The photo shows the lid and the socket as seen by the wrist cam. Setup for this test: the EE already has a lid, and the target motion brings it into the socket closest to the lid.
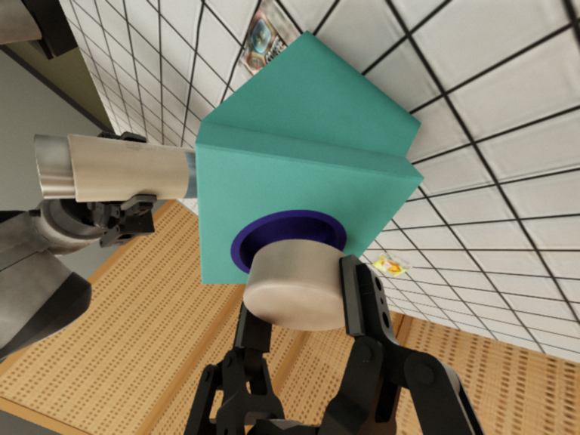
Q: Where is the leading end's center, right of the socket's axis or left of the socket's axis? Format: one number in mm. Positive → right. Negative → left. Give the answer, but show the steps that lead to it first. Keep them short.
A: Leading end at (302,270), socket at (290,250)
Gap along the axis ≈ 15.2 mm
Pushed straight in, it lands at (298,250)
Its miss has a component of 8.3 px right
Scale that way ≈ 1.47 px/mm
Offset = 8.3 / 1.47 = 5.6 mm
So: 5.6
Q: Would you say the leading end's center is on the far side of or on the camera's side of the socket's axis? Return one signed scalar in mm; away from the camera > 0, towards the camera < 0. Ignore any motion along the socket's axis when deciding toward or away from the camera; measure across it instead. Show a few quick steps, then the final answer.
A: Leading end at (302,270), socket at (290,250)
Gap along the axis ≈ 15.2 mm
Pushed straight in, it lands at (298,250)
Its miss has a component of 1.3 px away from the camera
Scale that way ≈ 0.83 px/mm
Offset = 1.3 / 0.83 = 1.6 mm
So: 1.6
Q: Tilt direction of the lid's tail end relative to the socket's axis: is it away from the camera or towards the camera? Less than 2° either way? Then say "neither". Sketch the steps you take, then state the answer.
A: Leading end at (302,270)
20 mm back along its center line: (299,301)
If it were straight, that would be at (308,301)
The difference has a component of 0.7 px towards the camera
At about 0.69 px/mm, that's 0.7 / 0.69 = 1.0 mm
Its tail end leans asin(1.0 / 20) = 3° that way, so its leading end points away from the camera
So: towards
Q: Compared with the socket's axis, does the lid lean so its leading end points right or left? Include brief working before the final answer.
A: Leading end at (302,270)
20 mm back along its center line: (299,301)
If it were straight, that would be at (308,301)
The difference has a component of 9.0 px left
At about 1.74 px/mm, that's 9.0 / 1.74 = 5.2 mm
Its tail end leans asin(5.2 / 20) = 15° that way, so its leading end points right
So: right
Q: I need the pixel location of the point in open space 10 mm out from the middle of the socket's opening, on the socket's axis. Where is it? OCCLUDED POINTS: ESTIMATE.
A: (292,263)
